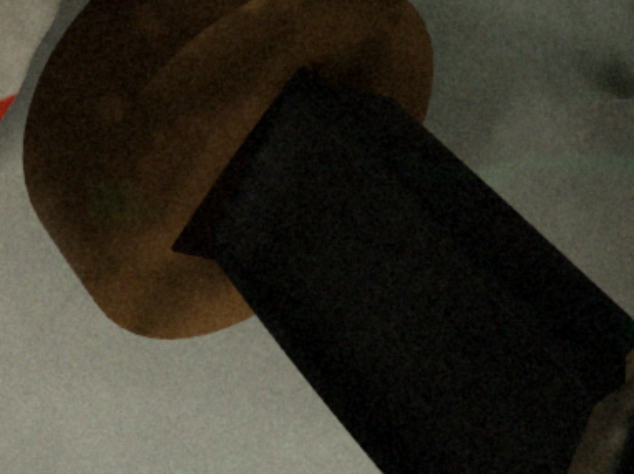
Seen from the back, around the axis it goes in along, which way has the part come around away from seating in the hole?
Counterclockwise
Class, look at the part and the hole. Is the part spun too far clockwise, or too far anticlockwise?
anticlockwise
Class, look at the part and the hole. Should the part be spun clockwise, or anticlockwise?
clockwise
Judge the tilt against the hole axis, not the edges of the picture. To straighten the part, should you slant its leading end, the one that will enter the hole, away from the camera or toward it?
toward
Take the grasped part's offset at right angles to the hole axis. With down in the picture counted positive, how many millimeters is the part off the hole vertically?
-4.8 mm
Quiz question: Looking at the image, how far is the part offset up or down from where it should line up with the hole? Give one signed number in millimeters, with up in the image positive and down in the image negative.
+4.8 mm
